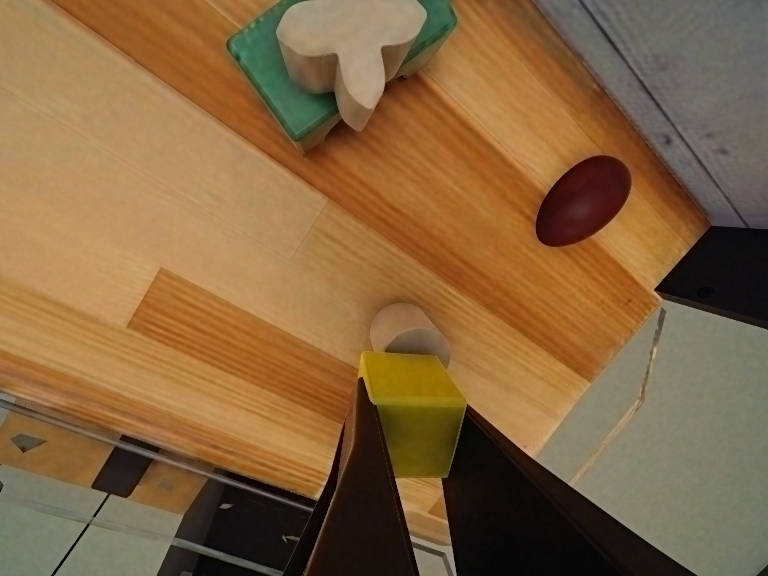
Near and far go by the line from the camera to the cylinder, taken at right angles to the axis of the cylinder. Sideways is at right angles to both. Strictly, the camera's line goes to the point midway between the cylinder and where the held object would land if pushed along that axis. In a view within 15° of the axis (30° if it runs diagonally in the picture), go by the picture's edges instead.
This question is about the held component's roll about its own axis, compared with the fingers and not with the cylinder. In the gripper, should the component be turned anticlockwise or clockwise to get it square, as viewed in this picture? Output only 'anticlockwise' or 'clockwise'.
clockwise
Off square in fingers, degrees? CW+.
-5.1°
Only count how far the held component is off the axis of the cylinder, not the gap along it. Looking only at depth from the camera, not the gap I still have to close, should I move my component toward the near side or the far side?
Toward the near side.
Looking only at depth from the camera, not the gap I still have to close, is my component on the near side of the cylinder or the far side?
It's on the far side.
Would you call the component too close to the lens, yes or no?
No
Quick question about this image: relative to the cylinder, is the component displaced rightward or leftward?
It's displaced leftward.
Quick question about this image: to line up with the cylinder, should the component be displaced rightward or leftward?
It should be displaced rightward.
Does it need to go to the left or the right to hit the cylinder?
right
